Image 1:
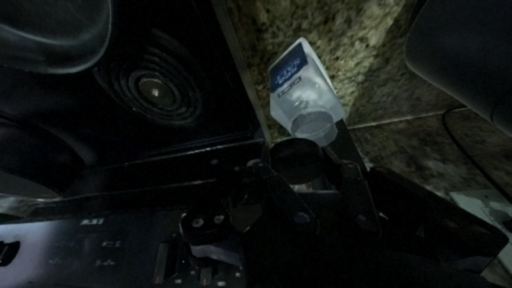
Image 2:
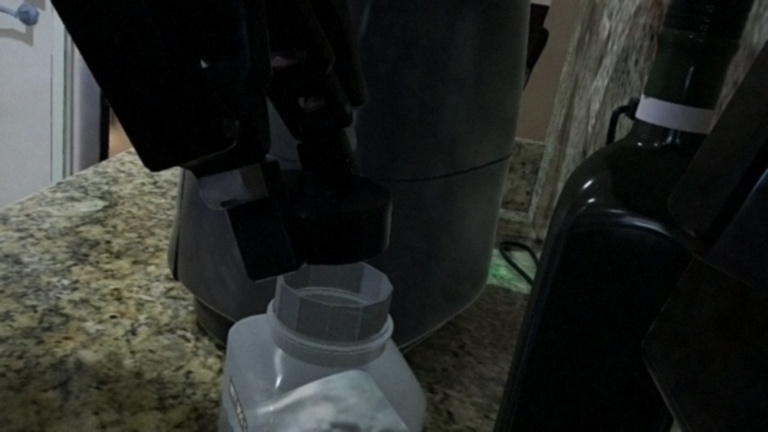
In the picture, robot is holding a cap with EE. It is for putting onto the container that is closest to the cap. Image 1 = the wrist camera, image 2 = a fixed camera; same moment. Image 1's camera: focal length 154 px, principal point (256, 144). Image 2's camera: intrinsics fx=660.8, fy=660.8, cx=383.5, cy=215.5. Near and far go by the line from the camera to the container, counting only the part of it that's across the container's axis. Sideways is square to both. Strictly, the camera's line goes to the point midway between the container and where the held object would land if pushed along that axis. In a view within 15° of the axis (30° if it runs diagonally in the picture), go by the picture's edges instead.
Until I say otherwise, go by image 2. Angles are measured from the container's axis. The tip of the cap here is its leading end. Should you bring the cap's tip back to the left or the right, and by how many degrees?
The left, 4.0°
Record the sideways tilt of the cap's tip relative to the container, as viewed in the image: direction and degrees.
Right, 4.0°
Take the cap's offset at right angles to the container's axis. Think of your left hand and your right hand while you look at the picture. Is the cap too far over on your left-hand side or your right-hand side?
It's too far over on the left-hand side.
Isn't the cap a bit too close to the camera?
Yes
